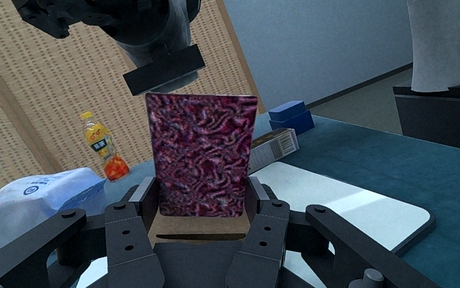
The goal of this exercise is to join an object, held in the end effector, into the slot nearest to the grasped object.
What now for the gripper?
Tilt the object's rear end 8 degrees away from the camera, pivoting on its leading end. Shift the object 8.7 mm towards the camera. Then guide it straight in.
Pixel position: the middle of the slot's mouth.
[201, 237]
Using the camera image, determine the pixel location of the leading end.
[201, 216]
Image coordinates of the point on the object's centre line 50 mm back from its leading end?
[202, 156]
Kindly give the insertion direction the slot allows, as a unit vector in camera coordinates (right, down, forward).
[-0.05, 0.91, 0.40]
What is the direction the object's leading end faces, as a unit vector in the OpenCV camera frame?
[-0.07, 0.85, 0.53]
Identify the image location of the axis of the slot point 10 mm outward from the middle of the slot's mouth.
[201, 225]
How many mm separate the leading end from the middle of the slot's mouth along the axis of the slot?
10.4 mm
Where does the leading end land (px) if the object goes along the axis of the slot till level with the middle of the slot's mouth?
[201, 228]
